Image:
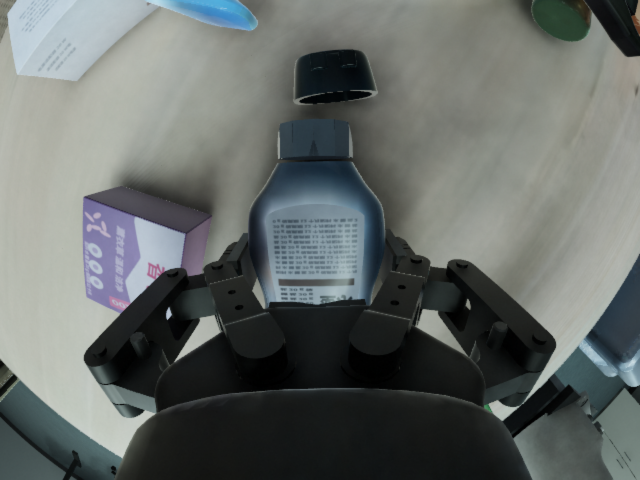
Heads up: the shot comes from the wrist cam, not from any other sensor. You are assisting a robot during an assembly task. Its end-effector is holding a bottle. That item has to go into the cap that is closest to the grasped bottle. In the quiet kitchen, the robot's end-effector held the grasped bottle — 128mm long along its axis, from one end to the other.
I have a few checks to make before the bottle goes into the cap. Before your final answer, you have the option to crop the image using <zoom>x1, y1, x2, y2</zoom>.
<zoom>150, 40, 460, 350</zoom>
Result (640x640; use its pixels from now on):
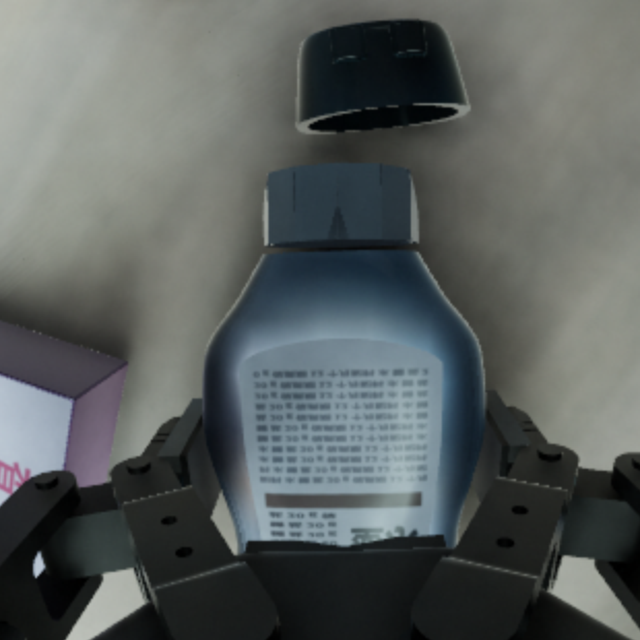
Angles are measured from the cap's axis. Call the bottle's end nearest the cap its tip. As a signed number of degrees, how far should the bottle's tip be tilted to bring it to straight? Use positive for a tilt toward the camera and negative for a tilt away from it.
+6.8°
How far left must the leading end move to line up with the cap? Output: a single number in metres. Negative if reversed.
-0.011
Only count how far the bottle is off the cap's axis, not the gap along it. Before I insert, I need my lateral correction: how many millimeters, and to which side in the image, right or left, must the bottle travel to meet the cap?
11 mm, right
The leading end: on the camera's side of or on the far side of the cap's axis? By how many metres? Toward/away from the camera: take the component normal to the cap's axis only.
Hard to tell from this view: probably between 0.012 m to the camera's side and 0.002 m to the far side. A closer look or another angle would help.
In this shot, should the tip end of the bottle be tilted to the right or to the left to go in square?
It should be tilted to the left.
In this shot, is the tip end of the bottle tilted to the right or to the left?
It's tilted to the right.
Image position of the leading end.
(339, 175)
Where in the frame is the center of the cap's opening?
(382, 119)
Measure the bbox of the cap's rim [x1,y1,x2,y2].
[307, 105, 457, 131]
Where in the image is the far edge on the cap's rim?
(381, 128)
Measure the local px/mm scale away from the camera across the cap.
0.6
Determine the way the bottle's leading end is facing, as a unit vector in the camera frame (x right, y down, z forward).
[-0.02, -0.97, -0.23]
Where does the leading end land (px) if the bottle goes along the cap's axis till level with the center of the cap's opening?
(332, 124)
